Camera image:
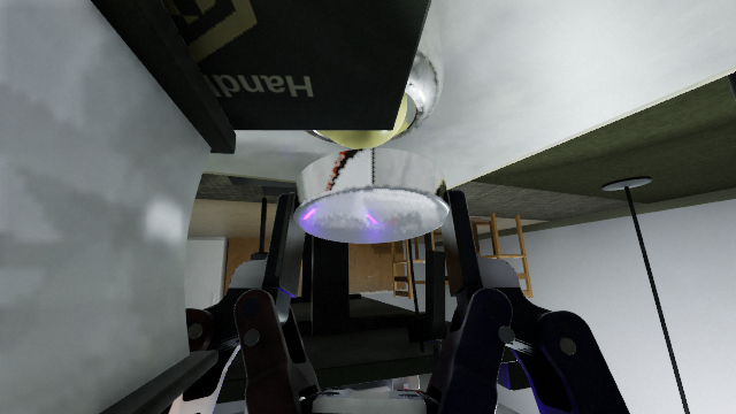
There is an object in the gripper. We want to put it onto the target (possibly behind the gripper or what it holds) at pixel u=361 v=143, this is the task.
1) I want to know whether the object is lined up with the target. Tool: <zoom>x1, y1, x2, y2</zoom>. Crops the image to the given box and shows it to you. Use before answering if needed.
<zoom>240, 50, 490, 300</zoom>
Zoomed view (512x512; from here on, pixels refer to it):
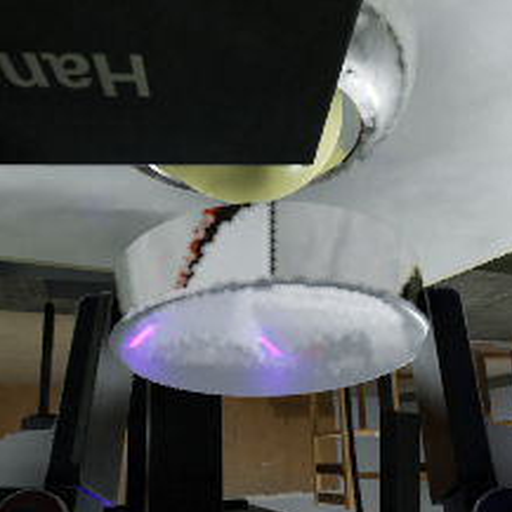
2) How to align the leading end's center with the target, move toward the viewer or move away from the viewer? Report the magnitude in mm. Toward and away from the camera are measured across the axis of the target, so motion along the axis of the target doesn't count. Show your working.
Leading end at (267, 289), target at (249, 191)
Gap along the axis ≈ 21.1 mm
Pushed straight on, it lands at (264, 198)
Its miss has a component of 7.5 px away from the viewer
Scale that way ≈ 2.08 px/mm
Offset = 7.5 / 2.08 = 3.6 mm
Final answer: 3.6 mm toward
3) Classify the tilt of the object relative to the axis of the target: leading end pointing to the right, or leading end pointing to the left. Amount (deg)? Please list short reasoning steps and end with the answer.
Leading end at (267, 289)
10 mm back along its center line: (269, 332)
If it were straight, that would be at (269, 335)
The difference has a component of 0.1 px to the left
At about 4.82 px/mm, that's 0.1 / 4.82 = 0.0 mm
Its back end leans asin(0.0 / 10) = 0° that way
Final answer: 0°
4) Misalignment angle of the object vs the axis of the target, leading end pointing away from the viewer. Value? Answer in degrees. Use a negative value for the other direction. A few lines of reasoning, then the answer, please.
If it were straight, the object would be seen about 73° from end-on
It's seen about 63° from end-on
Its back end leans 73 - 63 = 10° toward the viewer, so its leading end points away from the viewer
Final answer: 10
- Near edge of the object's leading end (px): (267, 201)
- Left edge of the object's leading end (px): (119, 294)
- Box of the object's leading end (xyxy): [115, 201, 419, 343]
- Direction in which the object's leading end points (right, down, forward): [-0.03, -0.92, 0.40]
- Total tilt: 10°
